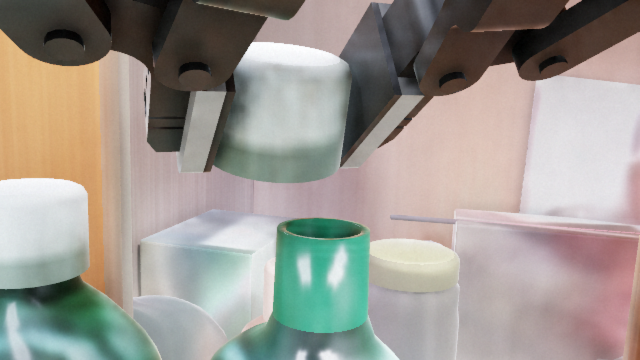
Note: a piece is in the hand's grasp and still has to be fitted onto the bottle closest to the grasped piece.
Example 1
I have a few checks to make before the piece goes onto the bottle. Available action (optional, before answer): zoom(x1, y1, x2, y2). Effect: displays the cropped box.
zoom(60, 0, 410, 350)
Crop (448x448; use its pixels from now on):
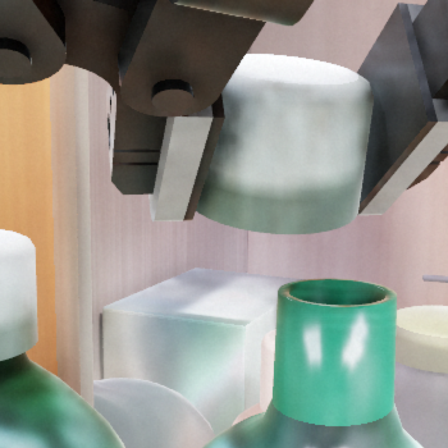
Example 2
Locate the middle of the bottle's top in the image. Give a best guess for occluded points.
(337, 292)
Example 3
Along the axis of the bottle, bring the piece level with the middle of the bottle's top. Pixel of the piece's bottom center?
(271, 288)
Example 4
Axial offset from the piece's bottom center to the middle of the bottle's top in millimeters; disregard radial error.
16.5 mm
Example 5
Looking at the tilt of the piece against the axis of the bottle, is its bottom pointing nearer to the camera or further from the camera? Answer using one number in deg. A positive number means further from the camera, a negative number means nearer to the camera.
13
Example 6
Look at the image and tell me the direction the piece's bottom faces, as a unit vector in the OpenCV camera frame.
[-0.12, 0.92, 0.38]
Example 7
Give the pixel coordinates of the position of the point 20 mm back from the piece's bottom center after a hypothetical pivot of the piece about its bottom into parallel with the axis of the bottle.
(276, 88)
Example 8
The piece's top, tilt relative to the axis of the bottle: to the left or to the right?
Right
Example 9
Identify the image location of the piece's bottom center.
(273, 200)
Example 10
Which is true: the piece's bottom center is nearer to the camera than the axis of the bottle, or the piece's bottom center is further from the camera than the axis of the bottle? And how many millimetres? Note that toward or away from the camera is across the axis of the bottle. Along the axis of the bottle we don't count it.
Further, 1.2 mm
